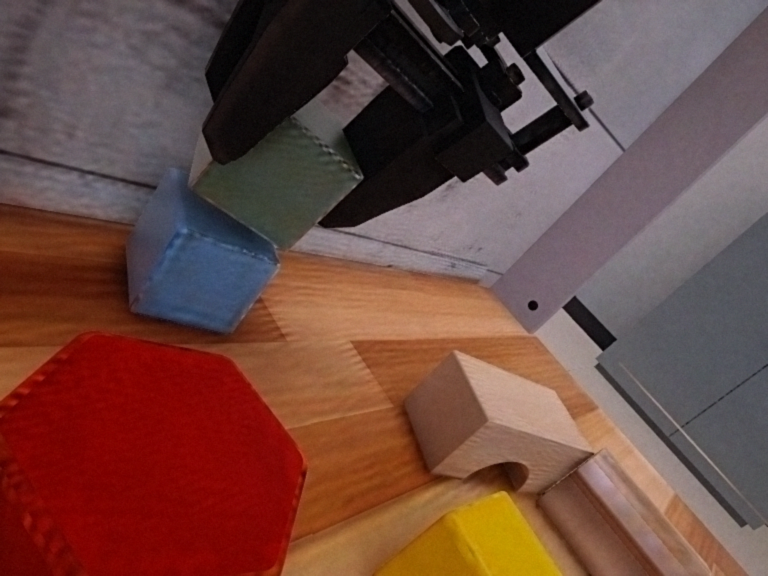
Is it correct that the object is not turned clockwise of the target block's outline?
No
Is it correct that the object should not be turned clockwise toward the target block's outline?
Yes
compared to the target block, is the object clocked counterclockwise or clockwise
clockwise
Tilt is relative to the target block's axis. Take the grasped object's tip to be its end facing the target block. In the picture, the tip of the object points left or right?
left
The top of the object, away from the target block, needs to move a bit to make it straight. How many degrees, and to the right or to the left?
8° to the left
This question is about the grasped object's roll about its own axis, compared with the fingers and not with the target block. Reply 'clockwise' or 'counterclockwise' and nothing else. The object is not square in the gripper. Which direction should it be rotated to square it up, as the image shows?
counterclockwise
